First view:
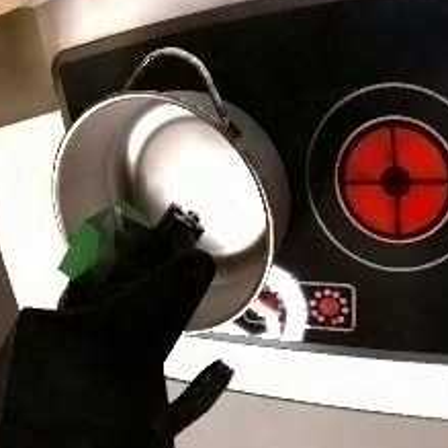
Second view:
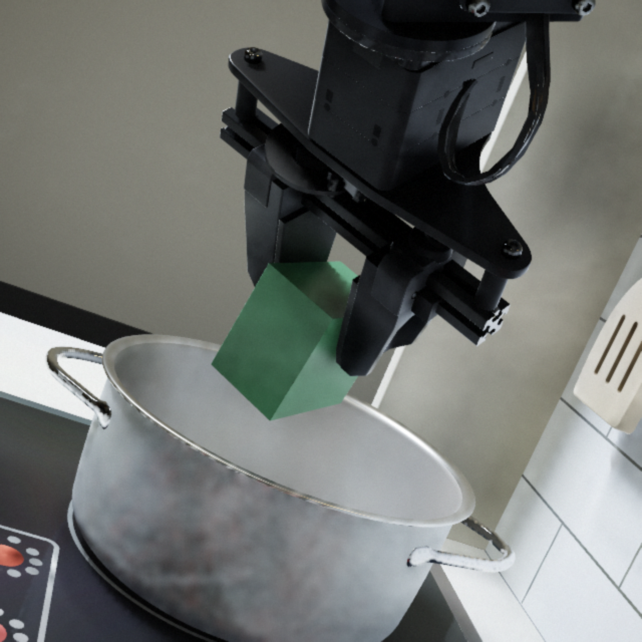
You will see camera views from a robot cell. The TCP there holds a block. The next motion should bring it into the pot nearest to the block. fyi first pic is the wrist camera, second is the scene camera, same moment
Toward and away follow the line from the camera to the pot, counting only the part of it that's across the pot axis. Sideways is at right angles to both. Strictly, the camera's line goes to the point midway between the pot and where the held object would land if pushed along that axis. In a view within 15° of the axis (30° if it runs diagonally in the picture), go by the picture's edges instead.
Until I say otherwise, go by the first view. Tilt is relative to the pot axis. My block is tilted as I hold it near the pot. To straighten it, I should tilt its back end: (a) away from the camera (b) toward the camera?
a
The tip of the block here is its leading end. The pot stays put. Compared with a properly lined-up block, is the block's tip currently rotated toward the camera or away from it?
The tip is rotated 14° away from the camera.
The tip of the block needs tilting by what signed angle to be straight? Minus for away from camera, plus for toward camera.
+14°
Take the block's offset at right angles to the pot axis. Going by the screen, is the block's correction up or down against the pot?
The correction is up on the screen.
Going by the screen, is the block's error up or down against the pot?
The error is down on the screen.
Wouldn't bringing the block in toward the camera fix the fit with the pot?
Yes
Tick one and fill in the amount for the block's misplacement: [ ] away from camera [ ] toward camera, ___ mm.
Away from camera, 4.7 mm
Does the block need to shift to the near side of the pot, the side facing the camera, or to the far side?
near
